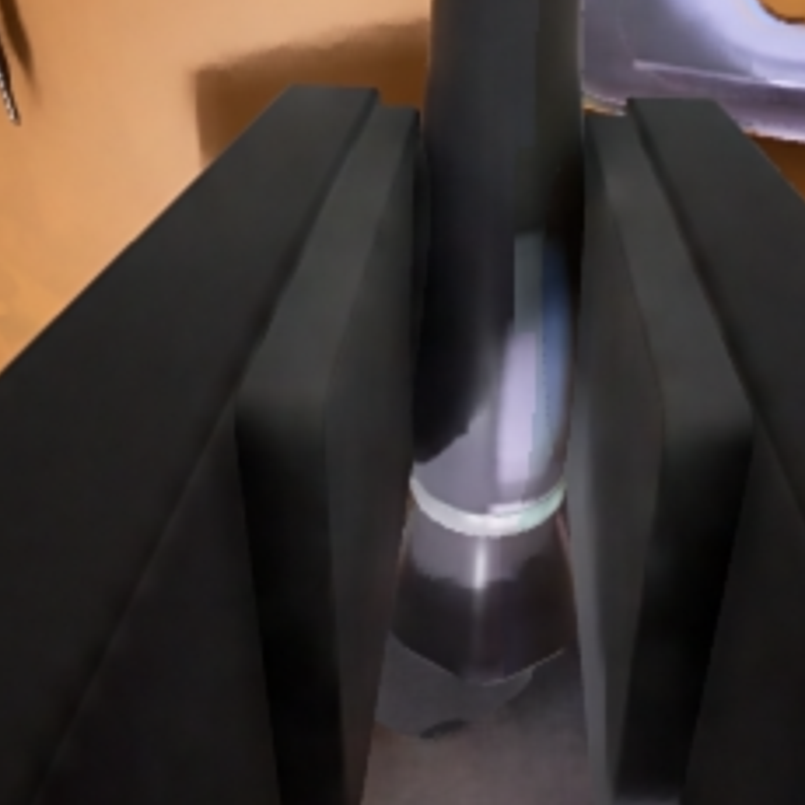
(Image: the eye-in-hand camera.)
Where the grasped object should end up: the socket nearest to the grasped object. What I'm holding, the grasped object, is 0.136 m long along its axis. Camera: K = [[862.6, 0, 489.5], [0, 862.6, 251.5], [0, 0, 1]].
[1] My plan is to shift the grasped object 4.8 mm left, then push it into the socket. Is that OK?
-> Not yet. Tilt the grasped object's tail end 5° left, pivoting on its leading end. Then make that move, and guide it straight in.
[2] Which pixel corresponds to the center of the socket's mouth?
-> [433, 637]
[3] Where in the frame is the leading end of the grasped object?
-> [483, 607]
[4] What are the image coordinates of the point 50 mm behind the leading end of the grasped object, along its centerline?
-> [504, 62]
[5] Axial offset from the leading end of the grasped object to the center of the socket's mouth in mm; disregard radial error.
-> 3.1 mm
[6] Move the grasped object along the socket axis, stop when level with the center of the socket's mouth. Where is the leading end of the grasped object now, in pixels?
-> [485, 631]
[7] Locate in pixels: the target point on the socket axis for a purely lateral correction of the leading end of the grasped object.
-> [431, 613]
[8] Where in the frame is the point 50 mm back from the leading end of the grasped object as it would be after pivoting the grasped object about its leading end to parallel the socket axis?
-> [441, 63]
